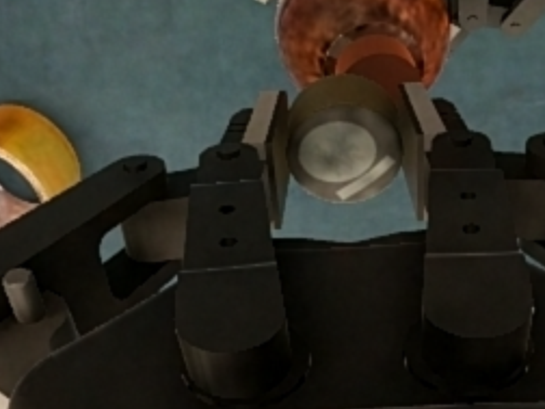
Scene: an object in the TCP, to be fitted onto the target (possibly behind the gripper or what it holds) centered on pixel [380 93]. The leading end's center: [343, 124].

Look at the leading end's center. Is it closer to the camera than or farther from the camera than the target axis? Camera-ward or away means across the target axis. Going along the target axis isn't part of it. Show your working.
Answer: Leading end at [343, 124], target at [380, 93]
Gap along the axis ≈ 10.2 mm
Pushed straight on, it lands at [341, 108]
Its miss has a component of 6.9 px farther from the camera
Scale that way ≈ 3.09 px/mm
Offset = 6.9 / 3.09 = 2.2 mm
So: farther

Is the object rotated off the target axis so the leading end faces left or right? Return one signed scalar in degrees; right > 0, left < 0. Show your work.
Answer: Leading end at [343, 124]
10 mm back along its center line: [344, 142]
If it were straight, that would be at [345, 142]
The difference has a component of 1.1 px left
At about 3.87 px/mm, that's 1.1 / 3.87 = 0.3 mm
Its tail end leans asin(0.3 / 10) = 2° that way, so its leading end points right
So: +2
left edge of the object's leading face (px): [288, 134]
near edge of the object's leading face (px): [331, 74]
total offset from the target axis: 12.4 mm
